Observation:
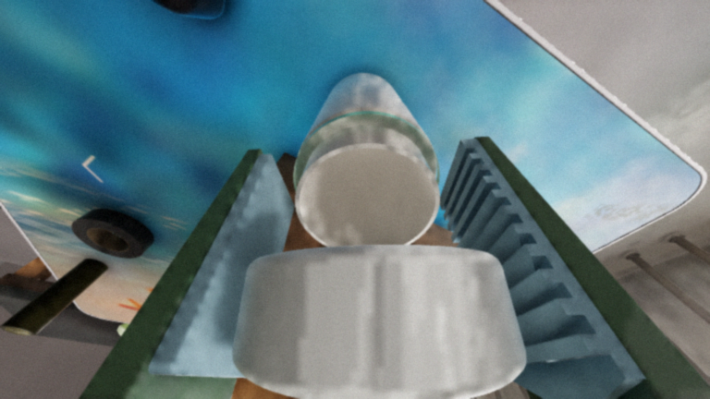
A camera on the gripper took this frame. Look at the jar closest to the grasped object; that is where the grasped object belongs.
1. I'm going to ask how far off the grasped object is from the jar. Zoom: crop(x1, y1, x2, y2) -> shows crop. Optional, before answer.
crop(150, 9, 540, 399)
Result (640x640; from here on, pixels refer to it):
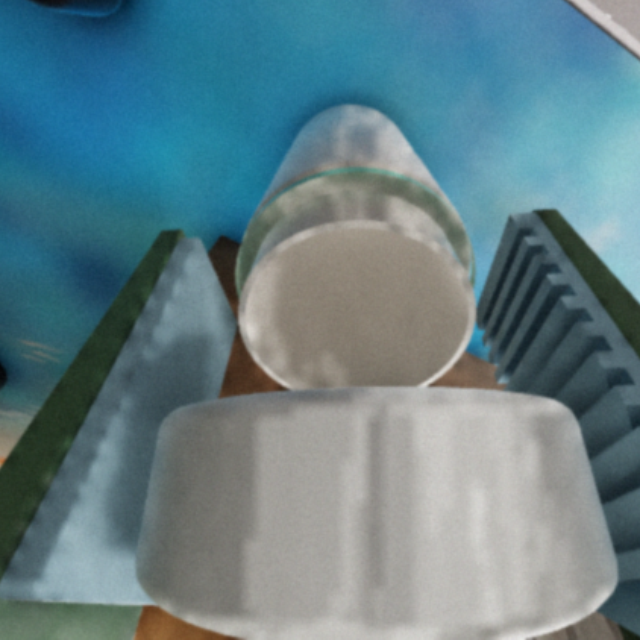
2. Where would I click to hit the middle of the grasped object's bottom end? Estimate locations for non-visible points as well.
(360, 418)
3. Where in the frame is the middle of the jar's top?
(355, 331)
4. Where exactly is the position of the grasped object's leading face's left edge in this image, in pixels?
(187, 421)
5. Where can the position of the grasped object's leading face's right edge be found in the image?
(544, 414)
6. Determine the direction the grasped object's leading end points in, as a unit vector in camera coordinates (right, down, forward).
[-0.01, -0.92, 0.39]
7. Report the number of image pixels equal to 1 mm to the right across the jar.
5.4
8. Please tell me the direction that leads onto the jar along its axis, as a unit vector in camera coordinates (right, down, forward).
[0.02, -0.61, 0.79]
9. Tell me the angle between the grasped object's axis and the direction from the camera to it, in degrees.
84°
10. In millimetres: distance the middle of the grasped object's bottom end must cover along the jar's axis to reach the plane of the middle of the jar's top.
18.5 mm
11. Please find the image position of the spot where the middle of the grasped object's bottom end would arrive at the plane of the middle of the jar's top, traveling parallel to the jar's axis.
(356, 332)
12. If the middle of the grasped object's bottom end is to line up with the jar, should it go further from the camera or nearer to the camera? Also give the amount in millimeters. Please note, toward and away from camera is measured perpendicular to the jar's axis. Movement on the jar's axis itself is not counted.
nearer, 0.3 mm
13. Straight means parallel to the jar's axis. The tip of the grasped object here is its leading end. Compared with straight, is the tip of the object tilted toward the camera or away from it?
The tip is tilted 29° toward the camera.
